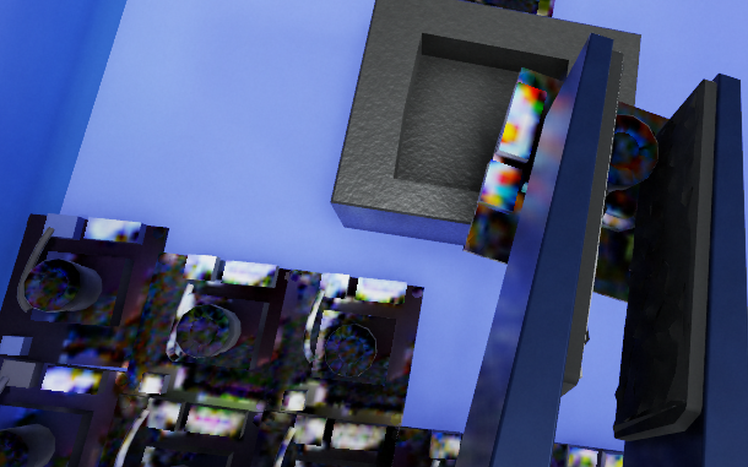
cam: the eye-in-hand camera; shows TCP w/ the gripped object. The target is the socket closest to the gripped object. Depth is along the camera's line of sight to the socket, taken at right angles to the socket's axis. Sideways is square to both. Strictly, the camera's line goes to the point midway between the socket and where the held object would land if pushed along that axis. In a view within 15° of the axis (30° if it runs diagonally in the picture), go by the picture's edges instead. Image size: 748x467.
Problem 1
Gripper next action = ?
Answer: Tilt the gripped object's top 4° left and 2° away from the camera, pivoting on its leading end. Roll it 8° counterclockwise, as seen from its top. Move the gripped object 27.2 mm left and 16.4 mm away from the camera. Then push it straight in.

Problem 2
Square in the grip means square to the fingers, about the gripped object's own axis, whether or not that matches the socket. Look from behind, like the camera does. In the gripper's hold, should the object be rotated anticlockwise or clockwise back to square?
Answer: It should be rotated anticlockwise by 3 degrees.

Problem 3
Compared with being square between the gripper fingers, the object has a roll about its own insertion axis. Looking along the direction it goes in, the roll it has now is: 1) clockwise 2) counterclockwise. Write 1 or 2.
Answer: 1
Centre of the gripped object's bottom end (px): [581, 187]
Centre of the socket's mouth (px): [483, 116]
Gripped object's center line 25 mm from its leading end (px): [620, 166]
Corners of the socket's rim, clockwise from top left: [419, 32], [568, 59], [550, 204], [390, 177]
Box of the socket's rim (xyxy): [390, 32, 568, 204]
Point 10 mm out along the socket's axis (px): [487, 104]
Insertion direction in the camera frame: [-0.16, 0.29, 0.94]
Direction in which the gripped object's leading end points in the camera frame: [-0.19, 0.23, 0.95]
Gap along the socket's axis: 41.3 mm
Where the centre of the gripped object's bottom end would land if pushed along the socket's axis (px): [546, 221]
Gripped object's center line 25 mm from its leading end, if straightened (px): [614, 156]
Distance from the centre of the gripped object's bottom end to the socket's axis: 31.8 mm
